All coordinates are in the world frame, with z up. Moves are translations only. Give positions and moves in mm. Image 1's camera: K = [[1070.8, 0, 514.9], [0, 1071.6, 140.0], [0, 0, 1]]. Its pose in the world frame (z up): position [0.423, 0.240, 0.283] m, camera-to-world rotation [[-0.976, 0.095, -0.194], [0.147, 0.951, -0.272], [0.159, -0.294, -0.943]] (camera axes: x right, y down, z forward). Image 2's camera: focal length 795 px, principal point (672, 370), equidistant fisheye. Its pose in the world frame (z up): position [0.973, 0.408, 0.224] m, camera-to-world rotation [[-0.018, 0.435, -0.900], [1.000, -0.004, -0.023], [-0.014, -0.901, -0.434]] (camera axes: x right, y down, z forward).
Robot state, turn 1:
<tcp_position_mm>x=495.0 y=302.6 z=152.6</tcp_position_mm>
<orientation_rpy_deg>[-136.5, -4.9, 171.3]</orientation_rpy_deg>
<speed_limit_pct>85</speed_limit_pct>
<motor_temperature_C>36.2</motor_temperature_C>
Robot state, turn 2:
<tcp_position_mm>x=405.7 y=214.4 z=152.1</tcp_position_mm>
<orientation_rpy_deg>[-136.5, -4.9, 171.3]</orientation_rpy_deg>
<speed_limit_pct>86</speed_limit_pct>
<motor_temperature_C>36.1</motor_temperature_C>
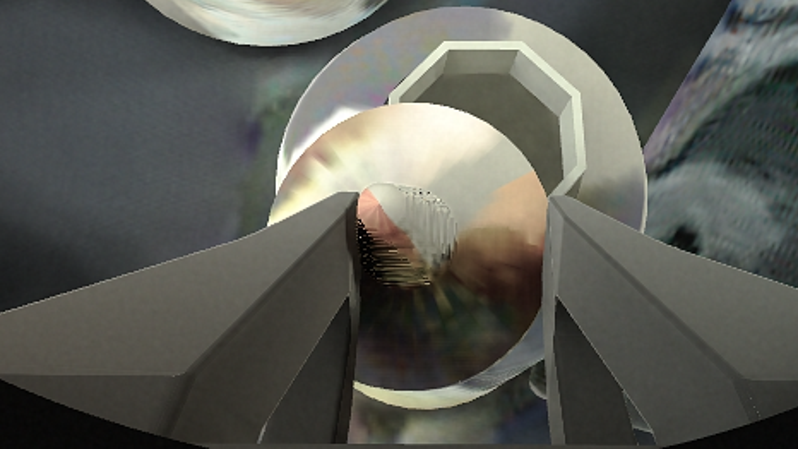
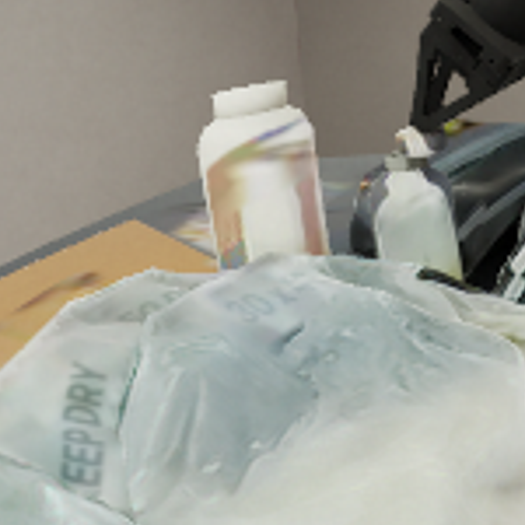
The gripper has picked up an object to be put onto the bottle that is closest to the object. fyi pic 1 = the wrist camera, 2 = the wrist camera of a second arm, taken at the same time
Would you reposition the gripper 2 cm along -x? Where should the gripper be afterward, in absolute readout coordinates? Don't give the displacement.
x=385.7 y=214.4 z=152.1
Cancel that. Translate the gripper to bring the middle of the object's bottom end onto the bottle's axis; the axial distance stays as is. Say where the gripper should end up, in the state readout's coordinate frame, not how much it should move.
x=392.5 y=195.9 z=152.1
